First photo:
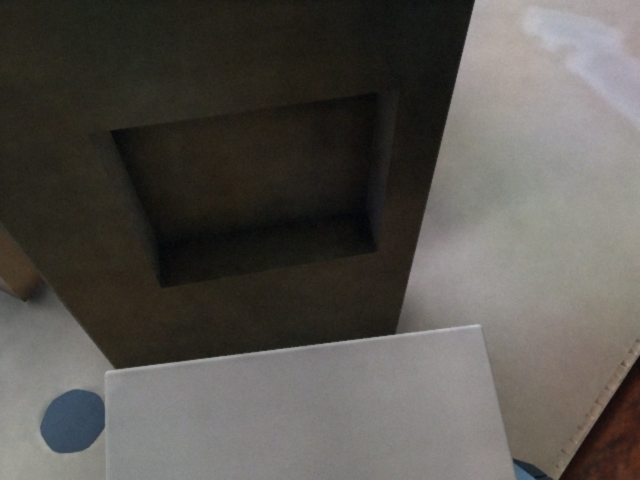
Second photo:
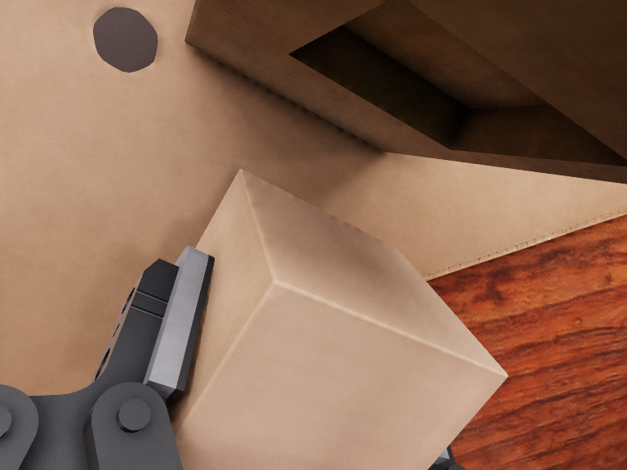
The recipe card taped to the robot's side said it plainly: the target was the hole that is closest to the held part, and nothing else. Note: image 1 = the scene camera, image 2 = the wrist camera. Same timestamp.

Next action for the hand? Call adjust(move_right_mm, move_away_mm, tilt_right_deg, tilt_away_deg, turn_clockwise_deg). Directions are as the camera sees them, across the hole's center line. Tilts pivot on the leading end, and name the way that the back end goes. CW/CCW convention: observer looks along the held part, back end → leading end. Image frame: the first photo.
adjust(-0.9, -2.5, 3, -12, -2)
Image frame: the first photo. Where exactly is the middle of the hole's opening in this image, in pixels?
[261, 204]
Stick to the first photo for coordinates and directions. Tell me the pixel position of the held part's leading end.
[295, 374]
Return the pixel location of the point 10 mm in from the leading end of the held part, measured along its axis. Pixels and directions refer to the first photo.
[301, 426]
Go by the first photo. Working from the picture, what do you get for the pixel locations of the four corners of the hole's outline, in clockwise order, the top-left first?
[87, 133], [400, 88], [377, 251], [161, 288]
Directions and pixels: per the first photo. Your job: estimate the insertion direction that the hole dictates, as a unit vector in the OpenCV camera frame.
[-0.19, -0.83, 0.53]
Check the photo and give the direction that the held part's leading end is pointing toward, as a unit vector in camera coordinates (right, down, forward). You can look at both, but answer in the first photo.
[-0.13, -0.93, 0.34]
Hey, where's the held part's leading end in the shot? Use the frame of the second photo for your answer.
[357, 258]
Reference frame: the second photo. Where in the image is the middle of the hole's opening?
[434, 101]
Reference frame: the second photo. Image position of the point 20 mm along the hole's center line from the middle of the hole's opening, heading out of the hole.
[396, 180]
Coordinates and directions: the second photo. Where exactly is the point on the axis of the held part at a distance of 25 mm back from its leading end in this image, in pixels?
[305, 335]
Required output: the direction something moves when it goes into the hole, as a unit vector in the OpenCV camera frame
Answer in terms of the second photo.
[0.42, -0.90, -0.09]
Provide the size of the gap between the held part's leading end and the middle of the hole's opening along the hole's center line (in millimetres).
40.7
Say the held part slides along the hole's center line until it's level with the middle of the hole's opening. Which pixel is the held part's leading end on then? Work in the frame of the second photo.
[431, 104]
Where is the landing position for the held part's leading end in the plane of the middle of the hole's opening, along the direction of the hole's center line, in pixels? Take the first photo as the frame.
[266, 210]
